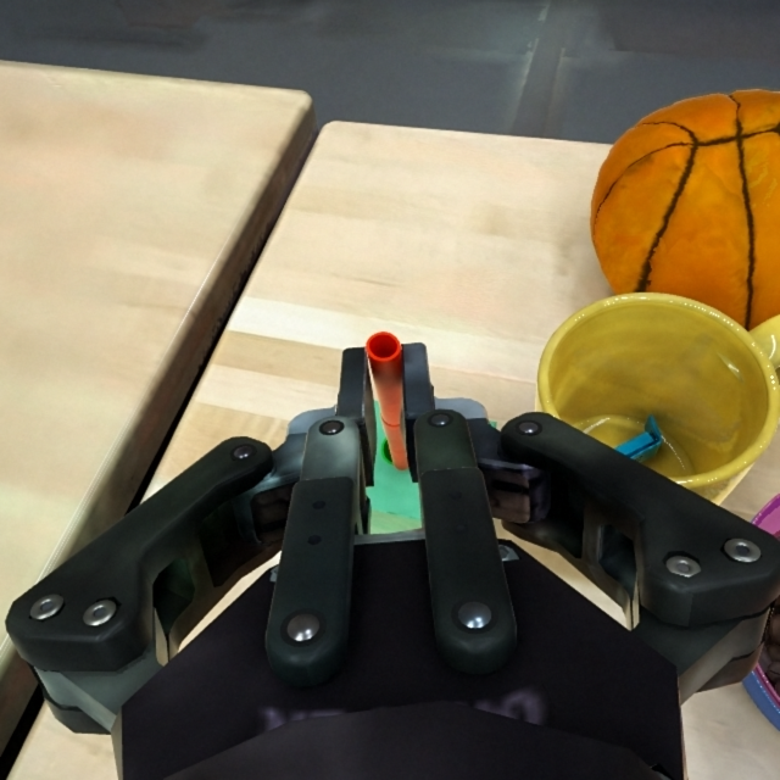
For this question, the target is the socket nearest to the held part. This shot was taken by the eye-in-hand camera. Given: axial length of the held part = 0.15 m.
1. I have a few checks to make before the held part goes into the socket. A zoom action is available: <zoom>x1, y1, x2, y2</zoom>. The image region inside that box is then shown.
<zoom>330, 390, 460, 520</zoom>
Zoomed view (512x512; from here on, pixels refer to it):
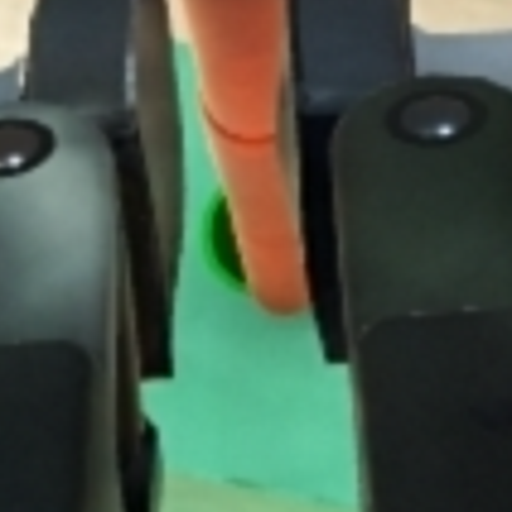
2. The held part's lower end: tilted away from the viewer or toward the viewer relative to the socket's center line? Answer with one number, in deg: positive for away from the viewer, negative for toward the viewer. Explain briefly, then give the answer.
Lower end at [286, 273]
50 mm back along its center line: [269, 176]
If it were straight, that would be at [236, 58]
The difference has a component of 113.9 px toward the viewer
At about 8.59 px/mm, that's 113.9 / 8.59 = 13.3 mm
Its rear end leans asin(13.3 / 50) = 15° that way, so its lower end points away from the viewer
So: +15
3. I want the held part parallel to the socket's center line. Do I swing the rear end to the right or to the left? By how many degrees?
left, 1 degree
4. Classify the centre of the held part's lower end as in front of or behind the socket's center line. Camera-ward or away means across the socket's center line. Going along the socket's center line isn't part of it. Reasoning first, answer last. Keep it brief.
Lower end at [286, 273], socket at [272, 228]
Gap along the axis ≈ 2.4 mm
Pushed straight in, it lands at [288, 282]
Its miss has a component of 56.0 px toward the viewer
Scale that way ≈ 7.53 px/mm
Offset = 56.0 / 7.53 = 7.4 mm
So: in front
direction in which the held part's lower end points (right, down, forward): [0.05, 0.29, 0.96]
